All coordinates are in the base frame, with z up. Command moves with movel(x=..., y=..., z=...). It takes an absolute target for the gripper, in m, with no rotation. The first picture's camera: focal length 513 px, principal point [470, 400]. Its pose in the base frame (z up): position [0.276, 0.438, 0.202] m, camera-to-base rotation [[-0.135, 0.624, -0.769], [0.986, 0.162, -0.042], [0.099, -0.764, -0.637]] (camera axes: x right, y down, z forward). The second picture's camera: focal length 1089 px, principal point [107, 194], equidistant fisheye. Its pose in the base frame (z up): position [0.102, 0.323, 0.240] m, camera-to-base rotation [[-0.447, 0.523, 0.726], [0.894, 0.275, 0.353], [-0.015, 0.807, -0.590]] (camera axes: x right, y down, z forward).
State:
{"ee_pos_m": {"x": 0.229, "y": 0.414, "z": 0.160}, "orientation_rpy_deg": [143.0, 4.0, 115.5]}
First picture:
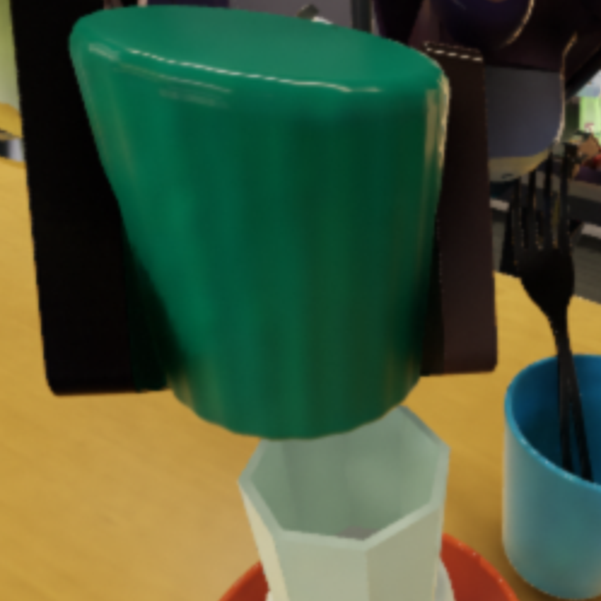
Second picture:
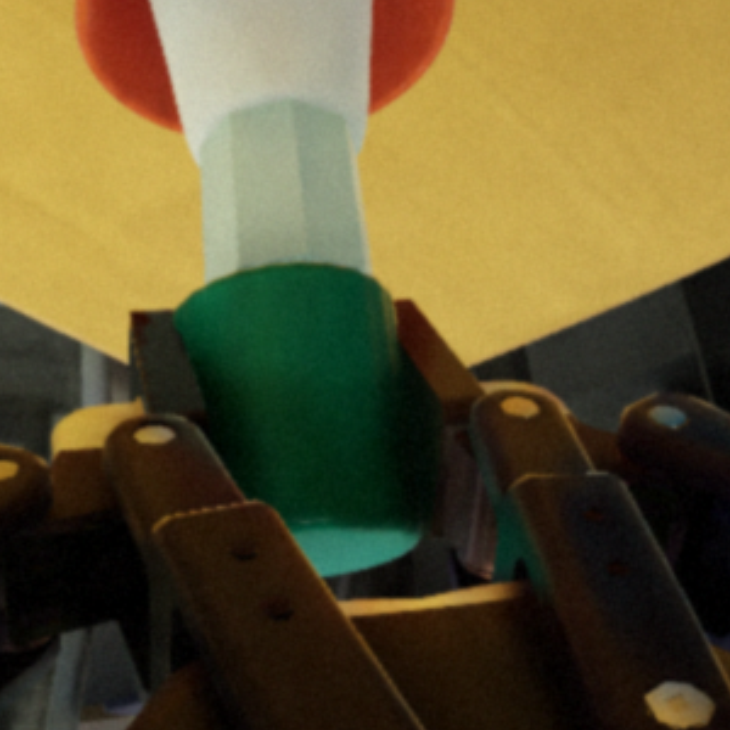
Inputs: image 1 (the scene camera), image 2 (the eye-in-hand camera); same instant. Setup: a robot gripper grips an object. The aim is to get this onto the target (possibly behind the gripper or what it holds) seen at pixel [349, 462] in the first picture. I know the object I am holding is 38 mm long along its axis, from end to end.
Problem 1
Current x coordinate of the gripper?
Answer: 0.229 m
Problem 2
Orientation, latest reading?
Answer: [143.0, 4.0, 115.5]
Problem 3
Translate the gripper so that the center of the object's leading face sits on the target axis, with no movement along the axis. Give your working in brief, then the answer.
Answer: Now at {"x": 0.229, "y": 0.414, "z": 0.160}
Move by {"x": 0.010, "y": 0.010, "z": 0.000}
x: 0.229 + 0.010 = 0.239
y: 0.414 + 0.010 = 0.424
z: 0.160 + 0.000 = 0.160
=> movel(x=0.239, y=0.424, z=0.160)
